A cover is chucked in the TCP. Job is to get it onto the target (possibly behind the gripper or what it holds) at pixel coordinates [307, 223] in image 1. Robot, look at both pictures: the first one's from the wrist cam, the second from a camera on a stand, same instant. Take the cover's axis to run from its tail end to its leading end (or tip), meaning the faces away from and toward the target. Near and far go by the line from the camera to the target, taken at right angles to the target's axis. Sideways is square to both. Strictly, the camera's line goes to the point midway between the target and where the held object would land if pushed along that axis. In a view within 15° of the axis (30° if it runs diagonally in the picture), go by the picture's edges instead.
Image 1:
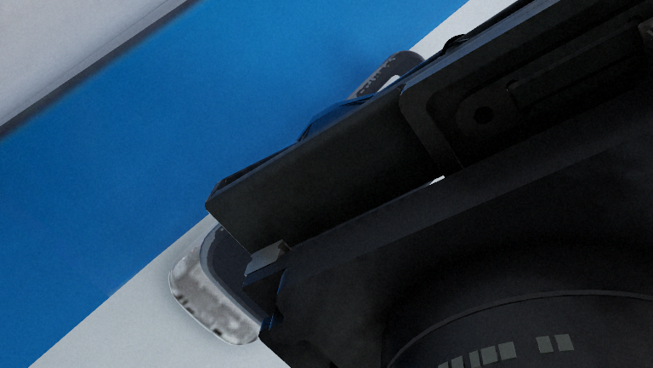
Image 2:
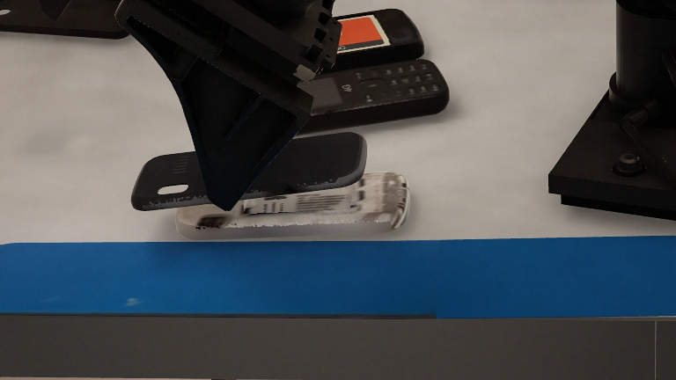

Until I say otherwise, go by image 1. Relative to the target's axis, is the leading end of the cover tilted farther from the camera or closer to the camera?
closer
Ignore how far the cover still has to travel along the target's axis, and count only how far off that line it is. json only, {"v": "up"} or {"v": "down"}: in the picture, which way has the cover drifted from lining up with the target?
{"v": "up"}
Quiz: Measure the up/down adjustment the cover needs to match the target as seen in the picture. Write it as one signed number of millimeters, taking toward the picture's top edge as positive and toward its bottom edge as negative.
-20 mm
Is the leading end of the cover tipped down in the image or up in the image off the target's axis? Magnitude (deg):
4.7° down
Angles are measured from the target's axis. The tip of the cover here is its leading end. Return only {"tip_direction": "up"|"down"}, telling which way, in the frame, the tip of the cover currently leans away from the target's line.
{"tip_direction": "down"}
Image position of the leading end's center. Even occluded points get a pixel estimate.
(345, 188)
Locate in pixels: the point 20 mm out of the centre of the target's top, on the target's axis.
(325, 237)
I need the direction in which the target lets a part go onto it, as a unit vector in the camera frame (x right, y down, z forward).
[-0.40, -0.19, 0.90]
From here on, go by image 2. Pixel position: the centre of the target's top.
(292, 196)
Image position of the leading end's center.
(250, 174)
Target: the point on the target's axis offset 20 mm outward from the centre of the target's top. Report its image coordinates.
(288, 161)
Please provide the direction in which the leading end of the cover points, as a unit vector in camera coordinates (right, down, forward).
[0.17, 0.87, 0.46]
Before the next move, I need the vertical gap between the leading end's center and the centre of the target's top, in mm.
18
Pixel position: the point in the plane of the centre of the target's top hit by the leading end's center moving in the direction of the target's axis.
(254, 205)
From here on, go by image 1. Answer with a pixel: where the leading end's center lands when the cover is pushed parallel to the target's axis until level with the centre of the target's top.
(327, 179)
